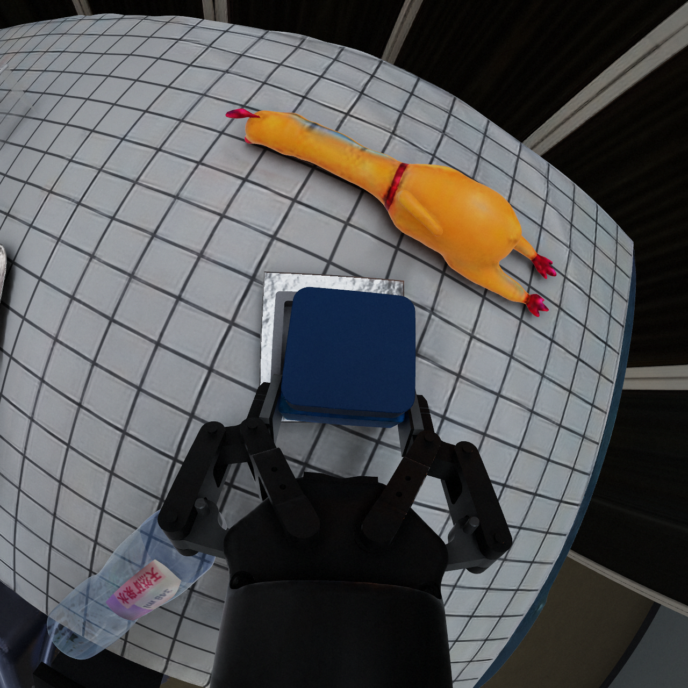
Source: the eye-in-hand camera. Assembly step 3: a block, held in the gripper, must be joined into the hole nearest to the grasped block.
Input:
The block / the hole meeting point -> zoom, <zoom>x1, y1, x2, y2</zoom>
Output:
<zoom>150, 250, 420, 520</zoom>
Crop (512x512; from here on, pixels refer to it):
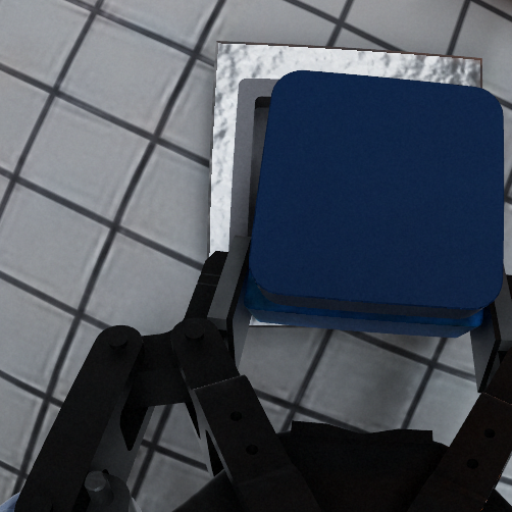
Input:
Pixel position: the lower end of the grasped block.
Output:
[370, 234]
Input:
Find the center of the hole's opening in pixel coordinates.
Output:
[344, 192]
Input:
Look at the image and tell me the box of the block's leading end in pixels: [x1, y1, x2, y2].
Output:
[255, 127, 474, 348]
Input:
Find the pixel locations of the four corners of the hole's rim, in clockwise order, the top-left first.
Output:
[251, 91], [437, 100], [435, 290], [246, 290]
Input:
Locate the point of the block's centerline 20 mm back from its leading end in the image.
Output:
[374, 216]
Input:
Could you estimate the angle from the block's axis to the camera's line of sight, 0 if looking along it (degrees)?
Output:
15 deg
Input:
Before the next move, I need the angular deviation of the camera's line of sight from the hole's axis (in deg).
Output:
10 deg
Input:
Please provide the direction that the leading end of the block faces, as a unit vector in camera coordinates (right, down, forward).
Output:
[-0.06, 0.34, 0.94]
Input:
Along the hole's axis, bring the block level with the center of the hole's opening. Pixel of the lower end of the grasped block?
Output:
[358, 233]
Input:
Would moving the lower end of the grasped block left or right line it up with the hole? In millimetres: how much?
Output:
Left, 5.4 mm
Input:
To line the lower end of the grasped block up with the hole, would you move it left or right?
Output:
Left
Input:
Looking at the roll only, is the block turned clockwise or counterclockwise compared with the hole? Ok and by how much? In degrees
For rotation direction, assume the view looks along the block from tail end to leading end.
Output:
Clockwise, 8 deg
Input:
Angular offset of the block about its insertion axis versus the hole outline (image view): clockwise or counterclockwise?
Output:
clockwise
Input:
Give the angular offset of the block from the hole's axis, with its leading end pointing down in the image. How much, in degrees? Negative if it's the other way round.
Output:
15
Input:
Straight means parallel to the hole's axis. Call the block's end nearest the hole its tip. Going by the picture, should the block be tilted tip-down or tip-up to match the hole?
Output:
tip-up
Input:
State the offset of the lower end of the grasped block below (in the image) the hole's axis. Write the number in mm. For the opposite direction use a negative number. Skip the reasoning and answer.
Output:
14.7
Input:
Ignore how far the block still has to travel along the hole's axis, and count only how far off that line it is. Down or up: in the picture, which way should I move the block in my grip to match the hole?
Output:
up
